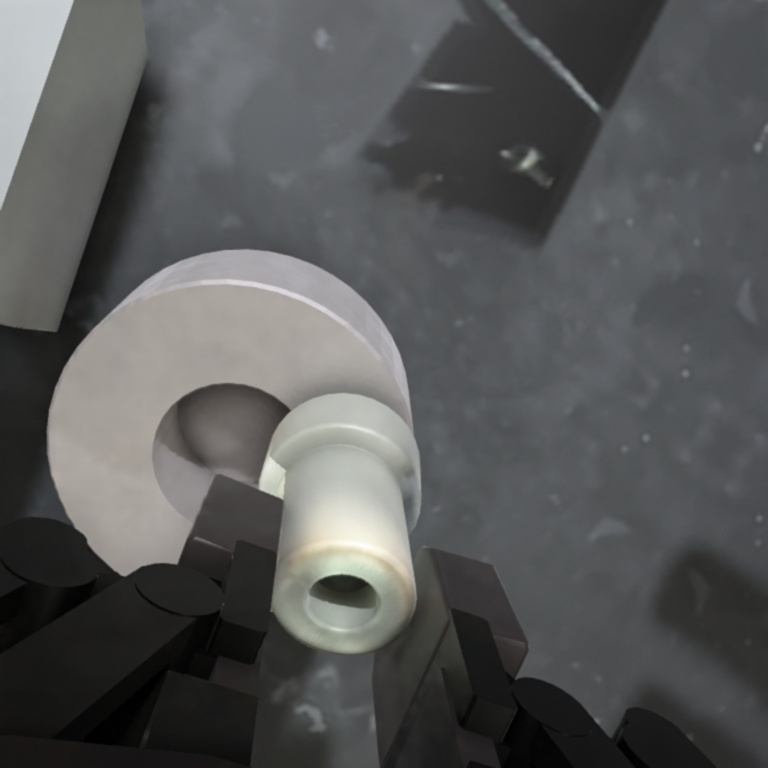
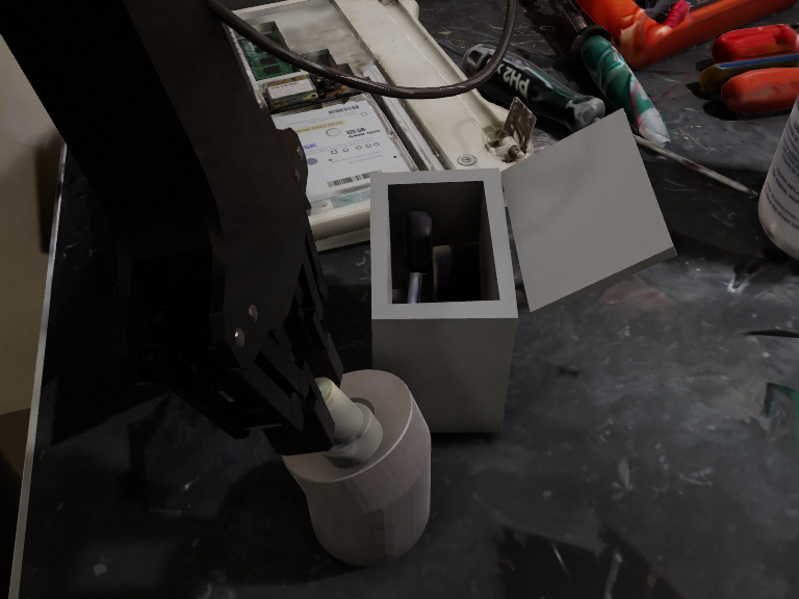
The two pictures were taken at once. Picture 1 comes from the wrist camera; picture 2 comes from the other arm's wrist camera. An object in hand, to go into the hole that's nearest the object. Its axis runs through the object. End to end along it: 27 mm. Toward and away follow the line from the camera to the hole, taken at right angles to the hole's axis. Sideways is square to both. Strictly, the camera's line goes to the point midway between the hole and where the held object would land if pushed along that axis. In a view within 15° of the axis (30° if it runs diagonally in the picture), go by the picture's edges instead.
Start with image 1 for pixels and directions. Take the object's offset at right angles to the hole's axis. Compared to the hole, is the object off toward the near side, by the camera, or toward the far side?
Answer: Toward the near side, 4.2 mm.

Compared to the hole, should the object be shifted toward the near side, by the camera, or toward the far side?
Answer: Toward the far side, 4.2 mm.

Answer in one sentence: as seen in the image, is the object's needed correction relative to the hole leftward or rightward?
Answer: Its needed correction is leftward.

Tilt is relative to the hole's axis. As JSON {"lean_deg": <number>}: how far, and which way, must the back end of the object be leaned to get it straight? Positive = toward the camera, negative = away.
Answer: {"lean_deg": 3.4}

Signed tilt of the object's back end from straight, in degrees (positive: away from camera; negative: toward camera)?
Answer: +3.4°
